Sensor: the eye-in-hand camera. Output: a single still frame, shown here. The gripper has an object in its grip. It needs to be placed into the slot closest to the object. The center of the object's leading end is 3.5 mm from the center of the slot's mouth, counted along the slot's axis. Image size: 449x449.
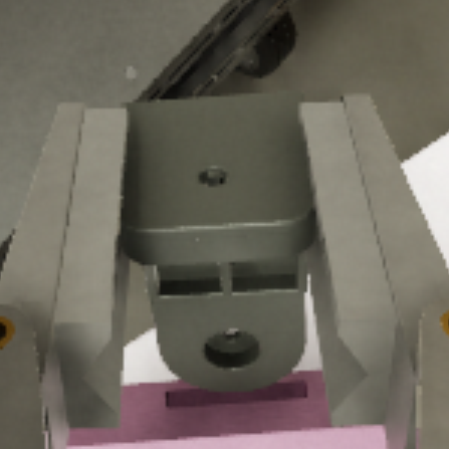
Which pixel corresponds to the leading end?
(235, 382)
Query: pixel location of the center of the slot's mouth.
(235, 394)
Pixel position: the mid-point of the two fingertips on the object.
(213, 156)
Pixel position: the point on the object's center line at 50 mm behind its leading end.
(222, 231)
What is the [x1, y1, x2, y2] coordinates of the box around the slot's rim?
[164, 380, 308, 408]
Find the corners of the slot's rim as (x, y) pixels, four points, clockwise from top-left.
(165, 390), (304, 380), (308, 398), (164, 408)
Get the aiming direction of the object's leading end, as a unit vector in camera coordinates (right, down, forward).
[0.11, 0.77, 0.63]
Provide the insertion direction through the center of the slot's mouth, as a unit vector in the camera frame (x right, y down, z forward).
[0.11, 0.96, 0.27]
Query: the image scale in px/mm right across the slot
4.1
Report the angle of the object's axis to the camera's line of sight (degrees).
39°
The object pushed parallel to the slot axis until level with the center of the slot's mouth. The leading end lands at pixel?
(236, 394)
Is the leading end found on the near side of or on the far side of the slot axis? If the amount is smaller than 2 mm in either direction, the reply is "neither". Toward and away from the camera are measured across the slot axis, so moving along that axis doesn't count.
neither
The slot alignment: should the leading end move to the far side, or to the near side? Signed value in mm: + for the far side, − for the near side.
0.2
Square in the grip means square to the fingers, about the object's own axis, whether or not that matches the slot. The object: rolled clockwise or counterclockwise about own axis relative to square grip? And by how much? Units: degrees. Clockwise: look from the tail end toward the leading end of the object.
0°
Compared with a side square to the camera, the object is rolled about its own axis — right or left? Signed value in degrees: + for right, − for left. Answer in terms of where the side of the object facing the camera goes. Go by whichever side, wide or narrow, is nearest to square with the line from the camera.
-2
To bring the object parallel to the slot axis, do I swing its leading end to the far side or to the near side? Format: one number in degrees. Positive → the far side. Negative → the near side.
-23
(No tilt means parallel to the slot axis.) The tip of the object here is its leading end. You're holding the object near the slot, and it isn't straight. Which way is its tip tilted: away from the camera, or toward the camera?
away
